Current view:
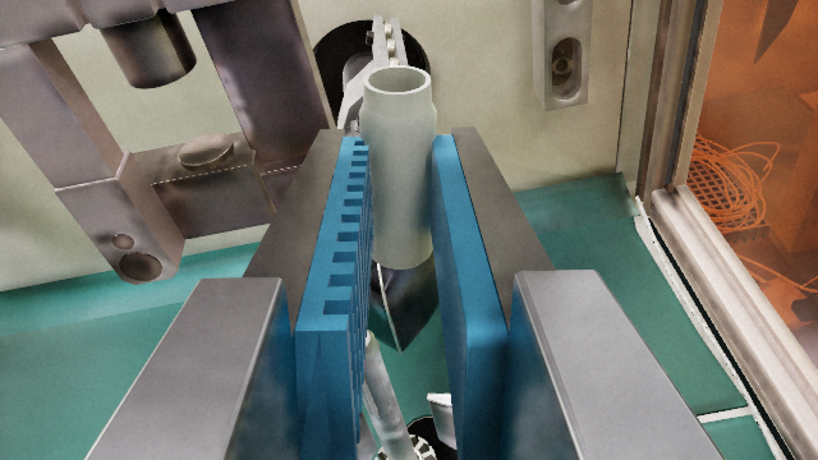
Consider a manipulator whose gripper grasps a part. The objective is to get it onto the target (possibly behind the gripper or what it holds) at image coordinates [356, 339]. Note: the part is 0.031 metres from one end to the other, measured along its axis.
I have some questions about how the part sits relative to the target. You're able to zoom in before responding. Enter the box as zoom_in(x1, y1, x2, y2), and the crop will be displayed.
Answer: zoom_in(250, 120, 590, 460)
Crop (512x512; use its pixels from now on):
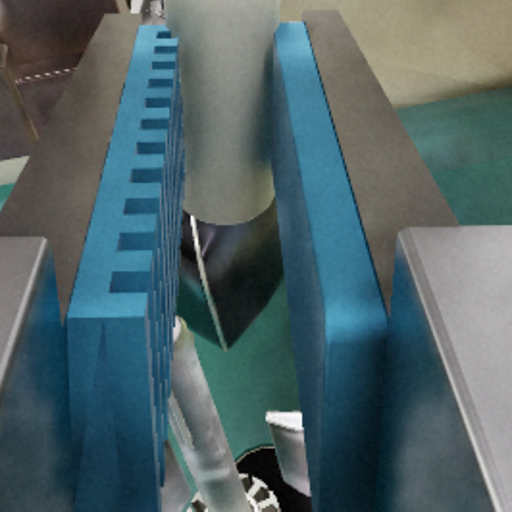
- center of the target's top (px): (159, 329)
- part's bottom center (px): (225, 193)
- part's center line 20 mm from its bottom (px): (222, 39)
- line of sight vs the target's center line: 38 degrees
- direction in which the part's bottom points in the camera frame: [0.01, 0.78, 0.63]
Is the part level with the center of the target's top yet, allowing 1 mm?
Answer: no
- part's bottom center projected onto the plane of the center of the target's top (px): (261, 334)
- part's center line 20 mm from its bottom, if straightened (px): (189, 51)
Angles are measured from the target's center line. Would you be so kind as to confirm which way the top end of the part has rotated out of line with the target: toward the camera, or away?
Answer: Away
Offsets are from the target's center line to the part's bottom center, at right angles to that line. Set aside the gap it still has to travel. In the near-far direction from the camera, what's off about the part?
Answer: It's too near the camera.
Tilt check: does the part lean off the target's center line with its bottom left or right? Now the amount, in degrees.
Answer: left, 10 degrees
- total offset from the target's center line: 14.3 mm
